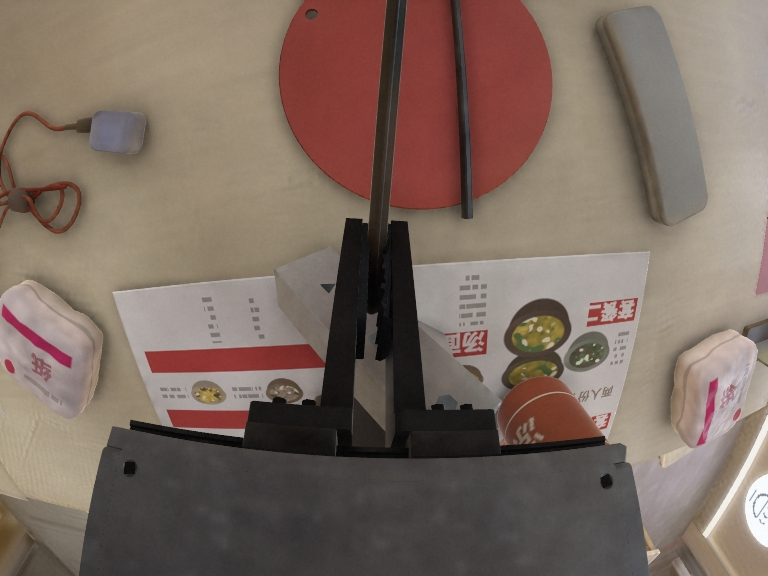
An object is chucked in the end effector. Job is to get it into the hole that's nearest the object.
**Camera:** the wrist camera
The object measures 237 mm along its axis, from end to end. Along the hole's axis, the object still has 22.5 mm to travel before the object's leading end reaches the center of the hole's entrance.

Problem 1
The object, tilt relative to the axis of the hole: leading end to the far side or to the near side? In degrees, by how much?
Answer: Near side, 7 deg
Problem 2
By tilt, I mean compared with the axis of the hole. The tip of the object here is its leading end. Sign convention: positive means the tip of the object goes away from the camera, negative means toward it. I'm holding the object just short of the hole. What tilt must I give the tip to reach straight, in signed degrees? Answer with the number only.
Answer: 7
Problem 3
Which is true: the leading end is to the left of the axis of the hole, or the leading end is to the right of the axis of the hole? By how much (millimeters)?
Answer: Left, 5.4 mm
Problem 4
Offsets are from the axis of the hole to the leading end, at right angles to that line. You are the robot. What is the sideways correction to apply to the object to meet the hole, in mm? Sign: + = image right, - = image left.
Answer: +5.4 mm
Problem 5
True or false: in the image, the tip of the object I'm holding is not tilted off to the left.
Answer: True
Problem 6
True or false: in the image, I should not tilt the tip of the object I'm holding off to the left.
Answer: False
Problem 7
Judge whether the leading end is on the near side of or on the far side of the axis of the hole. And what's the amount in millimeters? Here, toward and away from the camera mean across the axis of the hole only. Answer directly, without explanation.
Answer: Near side, 3.5 mm
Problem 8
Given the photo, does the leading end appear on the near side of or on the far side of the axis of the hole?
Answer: Near side
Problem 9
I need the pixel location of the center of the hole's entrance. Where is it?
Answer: (380, 339)
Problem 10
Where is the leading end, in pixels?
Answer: (371, 309)
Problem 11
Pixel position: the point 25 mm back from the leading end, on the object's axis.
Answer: (375, 256)
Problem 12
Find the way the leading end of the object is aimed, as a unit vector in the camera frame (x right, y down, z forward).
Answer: [-0.08, 0.82, 0.56]
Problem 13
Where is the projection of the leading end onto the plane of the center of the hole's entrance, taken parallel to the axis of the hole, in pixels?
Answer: (368, 344)
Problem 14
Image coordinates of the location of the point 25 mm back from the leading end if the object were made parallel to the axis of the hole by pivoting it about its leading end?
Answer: (376, 261)
